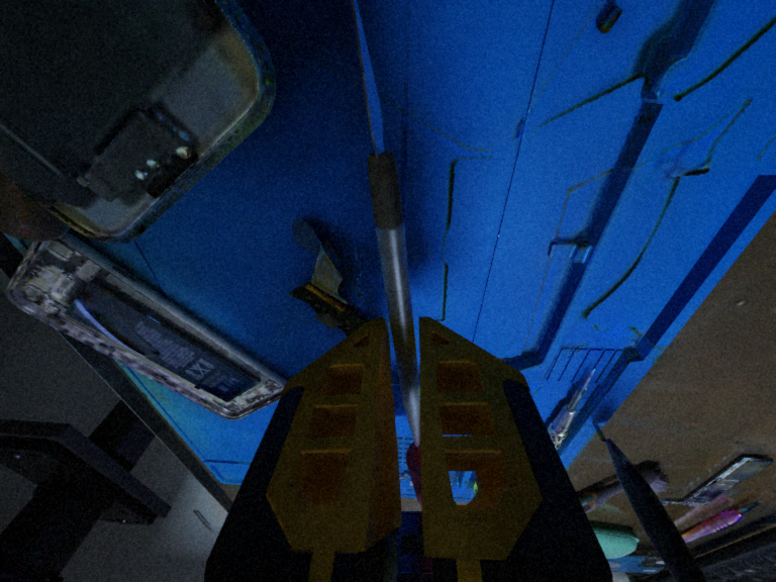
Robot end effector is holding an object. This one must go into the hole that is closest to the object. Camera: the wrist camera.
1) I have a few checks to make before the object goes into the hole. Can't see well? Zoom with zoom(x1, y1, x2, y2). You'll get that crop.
zoom(360, 380, 470, 490)
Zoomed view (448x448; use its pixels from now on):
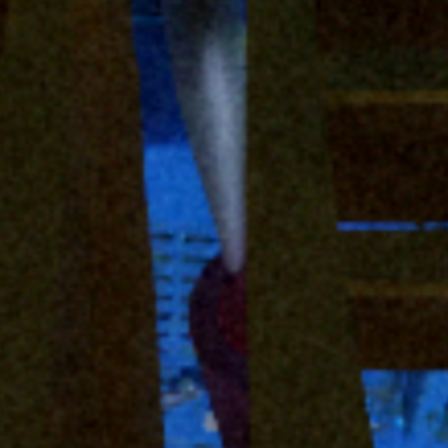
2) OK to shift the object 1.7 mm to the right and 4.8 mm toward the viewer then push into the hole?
Not yet. Tilt the object's back end 3° to the left, pivoting on its leading end. Then make that move, and guide it straight in.
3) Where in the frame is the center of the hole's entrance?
x=259, y=311
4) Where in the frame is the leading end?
x=235, y=266
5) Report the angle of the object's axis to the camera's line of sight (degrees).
28°
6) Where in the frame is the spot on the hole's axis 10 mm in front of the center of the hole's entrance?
x=250, y=270
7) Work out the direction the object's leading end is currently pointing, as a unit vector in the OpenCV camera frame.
[0.12, 0.82, 0.56]
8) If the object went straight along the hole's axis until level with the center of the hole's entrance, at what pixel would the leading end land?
x=236, y=273
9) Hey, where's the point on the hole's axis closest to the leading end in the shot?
x=258, y=304
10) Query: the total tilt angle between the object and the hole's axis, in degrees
3°
